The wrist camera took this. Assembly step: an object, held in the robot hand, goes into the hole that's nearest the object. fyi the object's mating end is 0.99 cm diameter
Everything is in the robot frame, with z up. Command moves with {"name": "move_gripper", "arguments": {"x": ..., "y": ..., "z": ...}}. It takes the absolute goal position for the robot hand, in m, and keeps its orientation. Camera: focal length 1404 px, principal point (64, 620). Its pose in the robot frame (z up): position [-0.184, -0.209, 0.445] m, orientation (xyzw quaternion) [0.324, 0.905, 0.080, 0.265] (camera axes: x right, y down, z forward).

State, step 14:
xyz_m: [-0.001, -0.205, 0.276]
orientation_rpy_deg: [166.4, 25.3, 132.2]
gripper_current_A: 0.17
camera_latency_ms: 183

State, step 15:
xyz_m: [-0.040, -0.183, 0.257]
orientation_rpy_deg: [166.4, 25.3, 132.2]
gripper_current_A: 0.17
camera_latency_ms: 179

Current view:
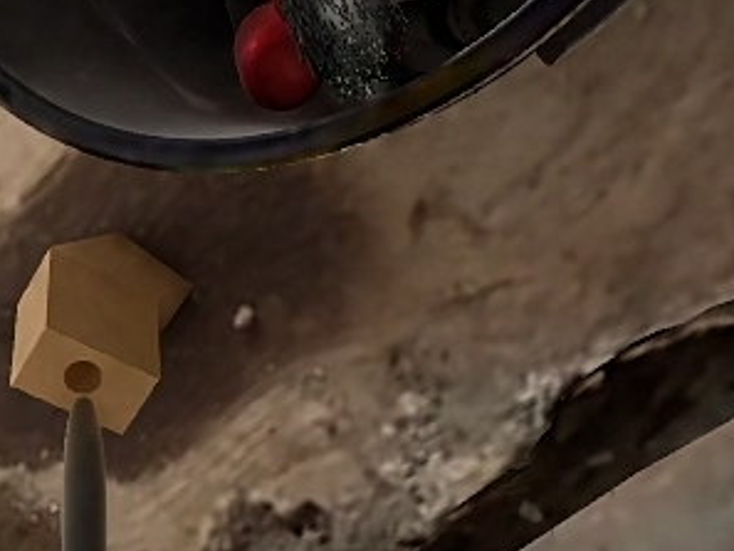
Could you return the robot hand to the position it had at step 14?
{"name": "move_gripper", "arguments": {"x": -0.001, "y": -0.205, "z": 0.276}}

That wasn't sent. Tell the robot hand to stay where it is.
{"name": "move_gripper", "arguments": {"x": -0.040, "y": -0.183, "z": 0.257}}

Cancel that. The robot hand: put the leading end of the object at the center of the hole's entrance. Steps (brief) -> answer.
Now at [-0.040, -0.183, 0.257]
Move by [-0.002, -0.006, -0.006]
x: -0.040 - 0.002 = -0.042
y: -0.183 - 0.006 = -0.189
z: 0.257 - 0.006 = 0.251
So: {"name": "move_gripper", "arguments": {"x": -0.042, "y": -0.189, "z": 0.251}}
